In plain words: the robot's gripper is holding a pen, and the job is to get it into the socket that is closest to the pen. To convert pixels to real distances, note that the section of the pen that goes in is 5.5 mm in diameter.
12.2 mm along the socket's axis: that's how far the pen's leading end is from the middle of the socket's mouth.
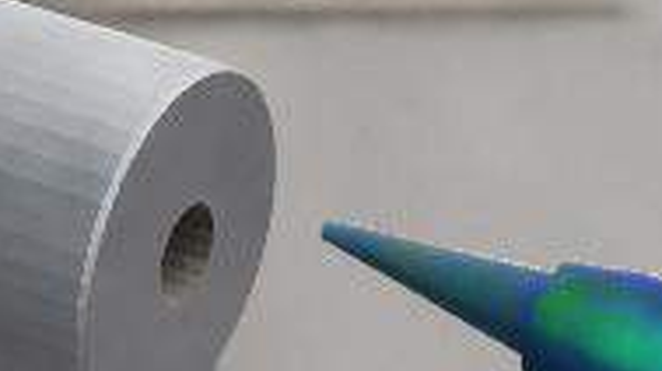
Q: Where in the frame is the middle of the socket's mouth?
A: (187, 254)
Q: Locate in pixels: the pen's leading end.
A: (325, 229)
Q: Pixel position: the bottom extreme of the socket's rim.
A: (171, 304)
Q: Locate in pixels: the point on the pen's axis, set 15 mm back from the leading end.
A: (503, 299)
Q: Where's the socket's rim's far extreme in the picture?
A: (208, 260)
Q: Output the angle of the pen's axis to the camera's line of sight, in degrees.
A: 71
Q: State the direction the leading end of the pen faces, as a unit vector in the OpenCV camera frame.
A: [-0.89, -0.38, 0.24]
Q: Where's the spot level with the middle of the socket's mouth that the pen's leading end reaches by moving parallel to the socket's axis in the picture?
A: (186, 184)
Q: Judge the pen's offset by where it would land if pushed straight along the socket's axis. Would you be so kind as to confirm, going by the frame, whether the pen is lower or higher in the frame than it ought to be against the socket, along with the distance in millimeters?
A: Higher, 5.2 mm
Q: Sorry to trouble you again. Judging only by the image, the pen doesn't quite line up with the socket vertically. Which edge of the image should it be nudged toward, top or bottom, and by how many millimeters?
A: Bottom, 5.2 mm
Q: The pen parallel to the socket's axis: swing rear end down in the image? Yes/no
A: No
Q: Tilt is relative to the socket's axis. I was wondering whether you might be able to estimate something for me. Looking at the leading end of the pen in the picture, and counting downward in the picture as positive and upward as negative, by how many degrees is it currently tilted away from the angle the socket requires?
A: -3°
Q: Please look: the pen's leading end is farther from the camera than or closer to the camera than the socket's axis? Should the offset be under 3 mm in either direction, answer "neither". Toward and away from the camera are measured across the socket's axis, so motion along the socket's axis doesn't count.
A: Closer
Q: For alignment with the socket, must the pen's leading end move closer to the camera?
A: No
